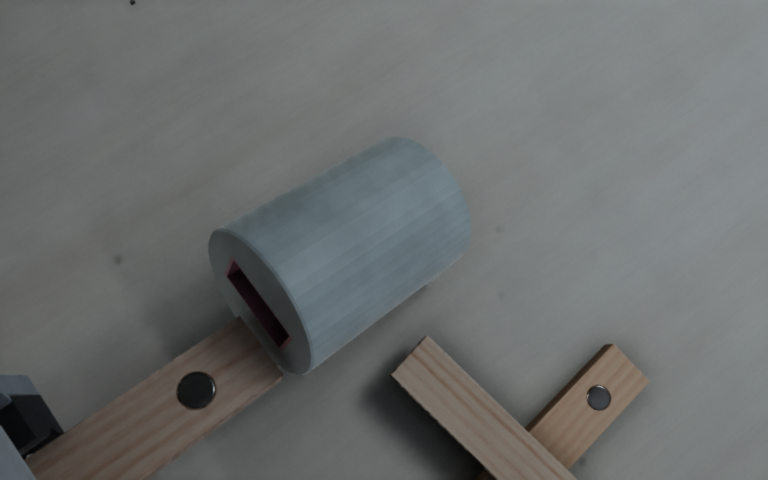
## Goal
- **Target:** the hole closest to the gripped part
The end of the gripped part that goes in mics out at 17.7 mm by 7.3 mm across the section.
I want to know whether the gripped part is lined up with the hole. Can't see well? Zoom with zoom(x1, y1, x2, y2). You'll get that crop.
zoom(0, 100, 380, 480)
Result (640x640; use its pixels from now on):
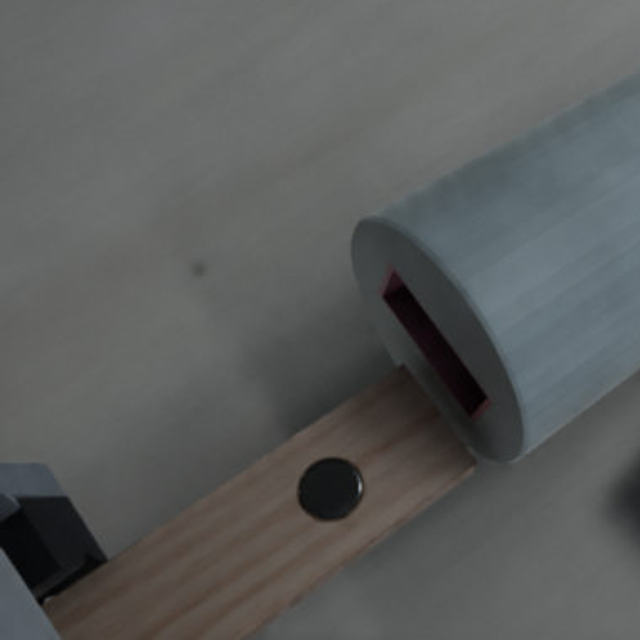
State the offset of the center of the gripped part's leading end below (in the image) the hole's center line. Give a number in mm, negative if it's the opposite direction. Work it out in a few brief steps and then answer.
Leading end at (439, 417), hole at (432, 345)
Gap along the axis ≈ 2.0 mm
Pushed straight in, it lands at (450, 409)
Its miss has a component of 63.9 px down in the image
Scale that way ≈ 7.21 px/mm
Offset = 63.9 / 7.21 = 8.9 mm
Answer: 8.9
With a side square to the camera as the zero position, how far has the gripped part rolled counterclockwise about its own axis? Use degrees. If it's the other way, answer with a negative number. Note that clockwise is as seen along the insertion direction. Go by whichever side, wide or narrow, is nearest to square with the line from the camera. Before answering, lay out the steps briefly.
Across its leading end, its midline runs from (403, 369) to (476, 467)
Square to the camera, that would run from (403, 367) to (475, 468)
So it's rolled about 10° counterclockwise
Answer: 10
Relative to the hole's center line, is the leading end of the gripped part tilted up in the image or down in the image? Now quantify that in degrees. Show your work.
Leading end at (439, 417)
30 mm back along its center line: (246, 555)
If it were straight, that would be at (245, 552)
The difference has a component of 4.6 px down in the image
At about 7.84 px/mm, that's 4.6 / 7.84 = 0.6 mm
Its rear end leans asin(0.6 / 30) = 1° that way, so its leading end points up in the image
Answer: up, 1°
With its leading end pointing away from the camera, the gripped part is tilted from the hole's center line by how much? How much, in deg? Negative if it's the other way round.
-7
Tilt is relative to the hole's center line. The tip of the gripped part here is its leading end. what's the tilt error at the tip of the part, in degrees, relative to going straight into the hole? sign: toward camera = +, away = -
+7°
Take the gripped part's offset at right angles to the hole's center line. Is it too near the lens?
No
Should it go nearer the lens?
Yes
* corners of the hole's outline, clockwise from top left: (393, 268), (487, 397), (469, 417), (382, 297)
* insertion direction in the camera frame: [0.71, -0.47, 0.53]
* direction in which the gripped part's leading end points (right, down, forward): [0.75, -0.52, 0.42]
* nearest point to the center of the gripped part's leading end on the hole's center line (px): (420, 353)
